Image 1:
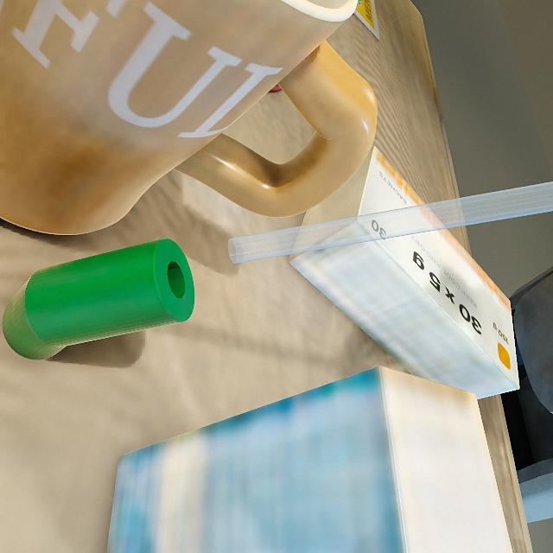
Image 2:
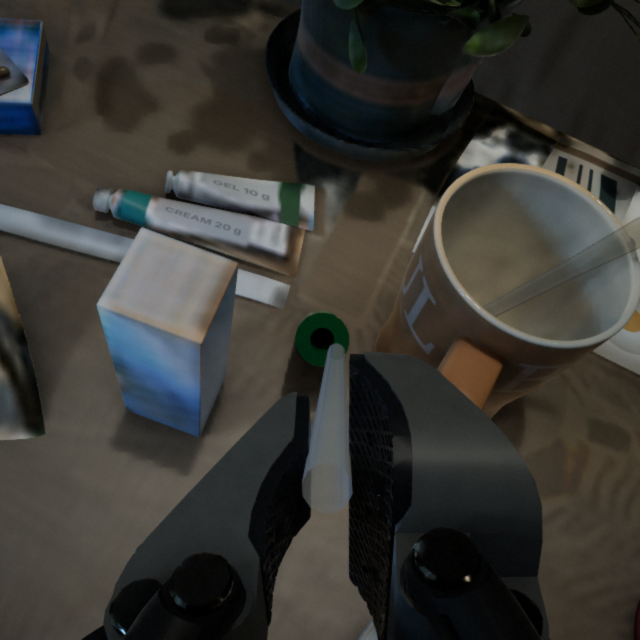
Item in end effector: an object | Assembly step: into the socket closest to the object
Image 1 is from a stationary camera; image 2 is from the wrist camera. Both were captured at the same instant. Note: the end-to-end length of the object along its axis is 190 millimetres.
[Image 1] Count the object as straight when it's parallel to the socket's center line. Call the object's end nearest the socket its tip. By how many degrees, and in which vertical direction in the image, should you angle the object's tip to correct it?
3° down
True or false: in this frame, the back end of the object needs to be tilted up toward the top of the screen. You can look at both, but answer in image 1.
True
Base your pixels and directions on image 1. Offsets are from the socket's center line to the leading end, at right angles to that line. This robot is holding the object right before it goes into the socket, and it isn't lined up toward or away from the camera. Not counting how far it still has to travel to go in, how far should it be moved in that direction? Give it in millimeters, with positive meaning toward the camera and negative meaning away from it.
+5.5 mm
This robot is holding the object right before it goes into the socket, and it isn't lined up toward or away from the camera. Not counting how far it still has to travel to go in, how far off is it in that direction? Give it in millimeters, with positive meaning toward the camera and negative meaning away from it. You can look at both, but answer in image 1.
-5.5 mm
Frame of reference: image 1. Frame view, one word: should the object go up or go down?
down
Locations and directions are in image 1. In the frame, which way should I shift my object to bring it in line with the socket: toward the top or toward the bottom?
bottom
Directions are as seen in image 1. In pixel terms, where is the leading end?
(232, 251)
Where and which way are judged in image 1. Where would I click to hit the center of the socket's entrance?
(176, 279)
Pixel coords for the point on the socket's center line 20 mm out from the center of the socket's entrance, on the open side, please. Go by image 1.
(237, 266)
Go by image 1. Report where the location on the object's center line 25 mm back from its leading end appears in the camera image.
(311, 237)
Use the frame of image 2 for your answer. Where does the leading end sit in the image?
(336, 351)
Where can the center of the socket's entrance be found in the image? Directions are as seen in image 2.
(322, 339)
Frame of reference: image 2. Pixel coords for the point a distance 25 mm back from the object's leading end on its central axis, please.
(335, 358)
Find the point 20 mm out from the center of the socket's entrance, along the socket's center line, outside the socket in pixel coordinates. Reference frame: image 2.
(323, 343)
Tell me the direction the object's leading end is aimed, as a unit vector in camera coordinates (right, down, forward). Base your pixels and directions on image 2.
[0.03, -0.06, 1.00]
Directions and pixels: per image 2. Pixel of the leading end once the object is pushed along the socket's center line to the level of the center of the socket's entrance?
(334, 348)
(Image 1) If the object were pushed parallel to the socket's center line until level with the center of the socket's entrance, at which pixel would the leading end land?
(179, 263)
